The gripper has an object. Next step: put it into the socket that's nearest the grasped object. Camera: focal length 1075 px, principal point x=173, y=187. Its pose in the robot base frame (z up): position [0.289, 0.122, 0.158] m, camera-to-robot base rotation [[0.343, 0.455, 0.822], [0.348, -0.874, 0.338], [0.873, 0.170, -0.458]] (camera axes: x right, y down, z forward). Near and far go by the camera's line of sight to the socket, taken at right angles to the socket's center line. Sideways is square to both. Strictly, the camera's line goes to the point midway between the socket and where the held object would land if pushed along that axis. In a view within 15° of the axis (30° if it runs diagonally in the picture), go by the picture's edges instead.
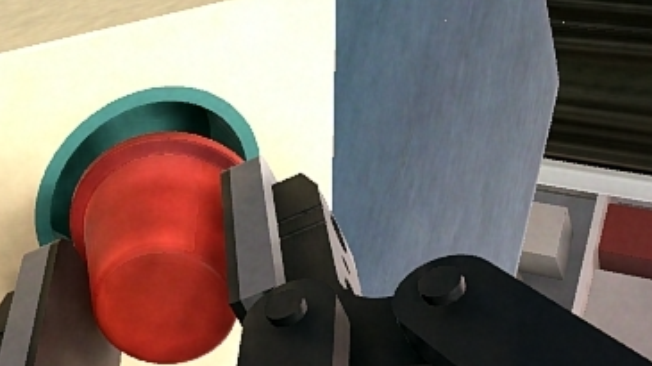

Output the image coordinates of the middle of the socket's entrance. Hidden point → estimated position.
x=152, y=198
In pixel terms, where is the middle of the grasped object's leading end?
x=169, y=218
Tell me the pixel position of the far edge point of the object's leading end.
x=215, y=290
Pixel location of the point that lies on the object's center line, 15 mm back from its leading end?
x=167, y=268
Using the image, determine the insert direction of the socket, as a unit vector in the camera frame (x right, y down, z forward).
[-0.40, -0.47, 0.79]
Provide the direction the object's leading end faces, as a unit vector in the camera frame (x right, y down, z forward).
[0.02, -0.50, 0.87]
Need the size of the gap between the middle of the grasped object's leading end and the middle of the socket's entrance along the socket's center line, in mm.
8.2
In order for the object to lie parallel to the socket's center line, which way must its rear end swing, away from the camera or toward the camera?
away
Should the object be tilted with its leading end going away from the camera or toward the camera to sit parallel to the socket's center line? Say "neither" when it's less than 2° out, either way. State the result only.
toward
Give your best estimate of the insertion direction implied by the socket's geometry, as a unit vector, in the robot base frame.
[0.29, 0.54, -0.79]
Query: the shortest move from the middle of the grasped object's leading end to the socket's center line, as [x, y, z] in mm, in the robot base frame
[0.6, -0.2, 0.1]
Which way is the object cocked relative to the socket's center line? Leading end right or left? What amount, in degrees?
20° right
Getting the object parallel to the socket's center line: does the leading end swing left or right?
left
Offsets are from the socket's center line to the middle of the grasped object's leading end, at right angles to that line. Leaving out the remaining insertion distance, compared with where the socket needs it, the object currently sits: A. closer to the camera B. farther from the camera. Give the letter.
A
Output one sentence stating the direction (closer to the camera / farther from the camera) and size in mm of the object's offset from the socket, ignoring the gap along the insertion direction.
The object is 0.6 mm closer to the camera.
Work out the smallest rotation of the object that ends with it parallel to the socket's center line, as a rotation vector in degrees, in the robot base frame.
[-19, 15, 3]
